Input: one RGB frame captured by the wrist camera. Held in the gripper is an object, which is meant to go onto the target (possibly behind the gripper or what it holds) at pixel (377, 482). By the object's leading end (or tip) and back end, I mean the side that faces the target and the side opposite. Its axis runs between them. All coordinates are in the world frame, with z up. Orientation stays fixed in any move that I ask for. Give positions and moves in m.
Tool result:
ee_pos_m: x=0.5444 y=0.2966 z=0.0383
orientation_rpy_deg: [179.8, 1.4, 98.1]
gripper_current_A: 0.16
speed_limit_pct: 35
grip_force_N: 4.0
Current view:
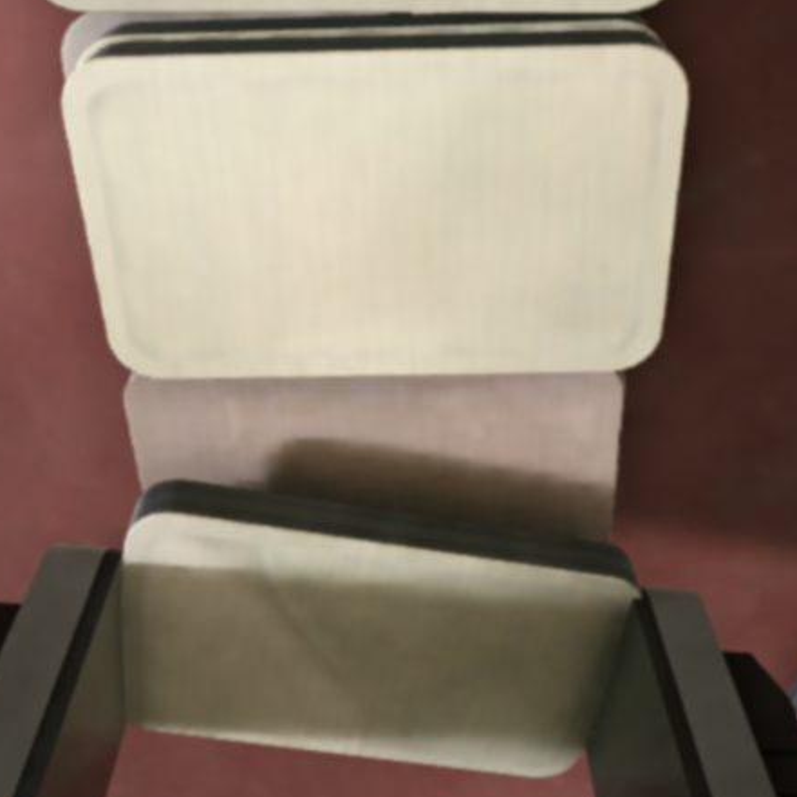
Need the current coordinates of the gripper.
x=0.5444 y=0.2966 z=0.0383
